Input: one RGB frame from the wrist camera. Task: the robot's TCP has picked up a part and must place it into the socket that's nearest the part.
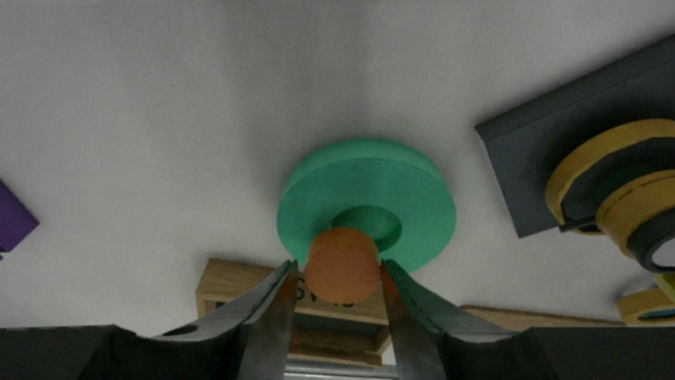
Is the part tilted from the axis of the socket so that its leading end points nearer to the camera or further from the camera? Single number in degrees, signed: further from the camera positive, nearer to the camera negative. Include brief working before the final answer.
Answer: Leading end at (342, 255)
10 mm back along its center line: (342, 269)
If it were straight, that would be at (342, 272)
The difference has a component of 2.4 px nearer to the camera
At about 1.24 px/mm, that's 2.4 / 1.24 = 1.9 mm
Its rear end leans asin(1.9 / 10) = 11° that way, so its leading end points further from the camera
Final answer: 11

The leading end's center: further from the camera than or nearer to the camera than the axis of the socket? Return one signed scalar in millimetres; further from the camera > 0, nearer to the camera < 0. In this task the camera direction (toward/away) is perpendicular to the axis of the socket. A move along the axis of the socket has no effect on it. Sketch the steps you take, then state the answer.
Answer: Leading end at (342, 255), socket at (365, 232)
Gap along the axis ≈ 8.3 mm
Pushed straight in, it lands at (342, 243)
Its miss has a component of 10.7 px further from the camera
Scale that way ≈ 1.28 px/mm
Offset = 10.7 / 1.28 = 8.4 mm
Final answer: 8.4

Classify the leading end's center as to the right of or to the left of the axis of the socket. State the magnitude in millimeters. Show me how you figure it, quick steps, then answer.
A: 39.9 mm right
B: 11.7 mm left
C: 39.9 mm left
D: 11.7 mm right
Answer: Leading end at (342, 255), socket at (365, 232)
Gap along the axis ≈ 8.3 mm
Pushed straight in, it lands at (342, 243)
Its miss has a component of 22.5 px to the left
Scale that way ≈ 1.93 px/mm
Offset = 22.5 / 1.93 = 11.7 mm
Final answer: B

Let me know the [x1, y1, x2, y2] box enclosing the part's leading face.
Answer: [307, 226, 378, 281]

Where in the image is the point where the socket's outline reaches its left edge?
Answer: (328, 232)

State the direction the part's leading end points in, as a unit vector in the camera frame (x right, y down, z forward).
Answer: [0.01, -0.48, 0.88]
